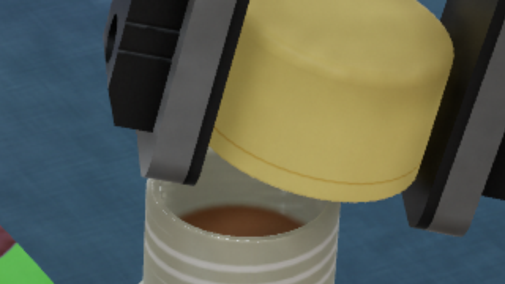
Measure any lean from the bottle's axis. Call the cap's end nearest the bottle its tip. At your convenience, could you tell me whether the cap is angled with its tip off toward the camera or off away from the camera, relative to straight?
Toward
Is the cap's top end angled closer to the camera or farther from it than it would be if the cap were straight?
It's angled farther from the camera.
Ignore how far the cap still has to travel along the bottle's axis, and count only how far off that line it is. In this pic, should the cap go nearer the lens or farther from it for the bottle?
Farther
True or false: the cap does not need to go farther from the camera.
False
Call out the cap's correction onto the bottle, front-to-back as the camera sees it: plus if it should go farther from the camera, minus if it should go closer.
+0.6 mm
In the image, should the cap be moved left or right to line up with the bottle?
Left
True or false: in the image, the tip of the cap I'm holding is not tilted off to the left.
False
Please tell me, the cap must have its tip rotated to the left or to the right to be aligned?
To the right.
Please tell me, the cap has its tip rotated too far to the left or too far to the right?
Too far to the left.
